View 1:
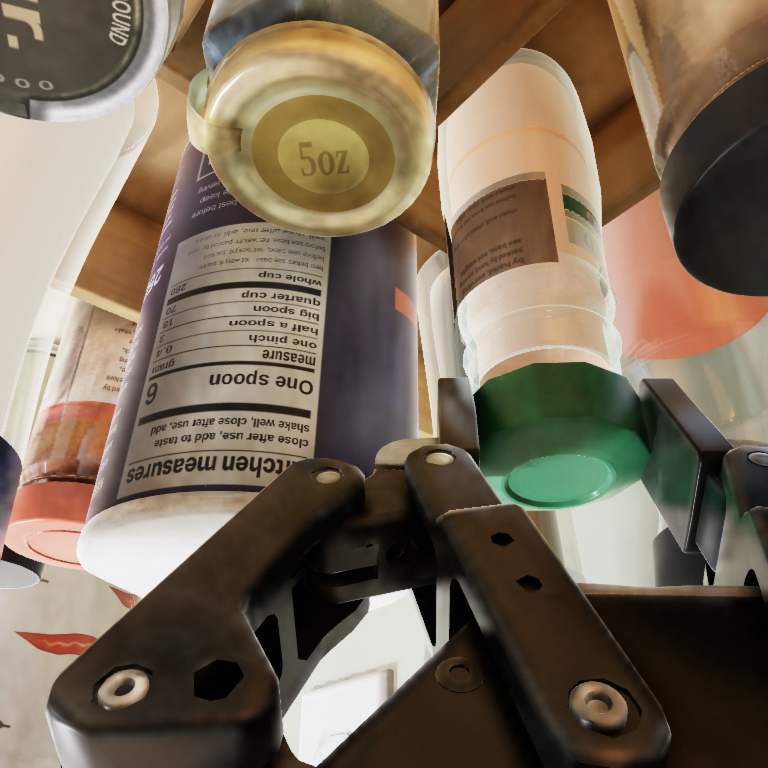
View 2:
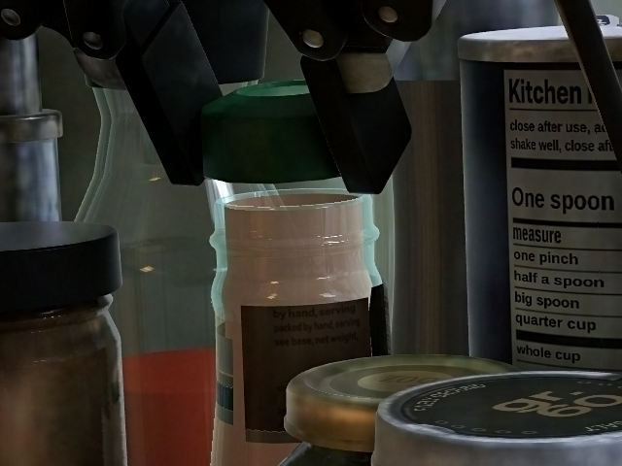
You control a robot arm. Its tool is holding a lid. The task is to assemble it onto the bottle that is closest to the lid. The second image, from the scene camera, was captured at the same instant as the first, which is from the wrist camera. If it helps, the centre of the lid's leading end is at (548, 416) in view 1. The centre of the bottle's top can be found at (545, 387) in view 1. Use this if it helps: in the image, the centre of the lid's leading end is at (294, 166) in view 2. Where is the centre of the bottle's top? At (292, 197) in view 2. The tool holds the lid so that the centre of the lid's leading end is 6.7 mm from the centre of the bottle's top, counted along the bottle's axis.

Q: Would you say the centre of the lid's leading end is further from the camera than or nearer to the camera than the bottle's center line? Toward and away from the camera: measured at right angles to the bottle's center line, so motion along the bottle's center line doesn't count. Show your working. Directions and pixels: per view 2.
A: View 2: leading end at (294, 166), bottle at (292, 197)
View 1: leading end at (548, 416), bottle at (545, 387)
Let g be the gap along the axis, d the offset away from view 2's camera, and s the offset to the right in view 2
s ≈ 0.7 mm
In view 2 it looks 6.8 mm out along the axis: 0.99 g + 0.12 d = 6.8
In view 1 it looks 6.7 mm out along the axis: 0.85 g + 0.5 d + 0.16 s = 6.7
Solving: g = 6.6 mm, d = 1.9 mm
Answer: further
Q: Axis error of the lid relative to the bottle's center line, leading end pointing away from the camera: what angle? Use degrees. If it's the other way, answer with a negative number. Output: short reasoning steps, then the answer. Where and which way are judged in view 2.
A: If it were straight, the lid would be seen about 84° from end-on
It's seen about 80° from end-on
Its back end leans 84 - 80 = 4° nearer to the camera, so its leading end points further from the camera
Answer: 4
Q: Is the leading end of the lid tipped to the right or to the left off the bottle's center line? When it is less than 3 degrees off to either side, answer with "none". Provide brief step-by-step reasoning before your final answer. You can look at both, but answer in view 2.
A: Leading end at (294, 166)
10 mm back along its center line: (291, 121)
If it were straight, that would be at (292, 121)
The difference has a component of 1.6 px to the left
At about 4.54 px/mm, that's 1.6 / 4.54 = 0.4 mm
Its back end leans asin(0.4 / 10) = 2° that way, so its leading end points to the right
Answer: none
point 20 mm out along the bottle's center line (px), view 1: (555, 464)
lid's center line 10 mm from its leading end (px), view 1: (553, 453)
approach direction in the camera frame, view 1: [0.01, -0.84, 0.54]
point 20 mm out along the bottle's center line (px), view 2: (288, 106)
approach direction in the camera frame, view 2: [0.04, 0.99, 0.13]
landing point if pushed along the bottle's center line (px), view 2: (296, 196)
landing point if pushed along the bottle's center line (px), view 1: (545, 392)
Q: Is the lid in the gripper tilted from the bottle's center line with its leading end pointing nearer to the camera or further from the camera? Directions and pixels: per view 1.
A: further
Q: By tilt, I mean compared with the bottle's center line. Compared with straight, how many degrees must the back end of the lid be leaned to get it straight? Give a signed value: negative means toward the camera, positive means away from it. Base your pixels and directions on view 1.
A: +5°
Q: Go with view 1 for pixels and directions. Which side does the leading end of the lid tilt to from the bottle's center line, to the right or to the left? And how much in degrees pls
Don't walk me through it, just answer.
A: left, 1 degree
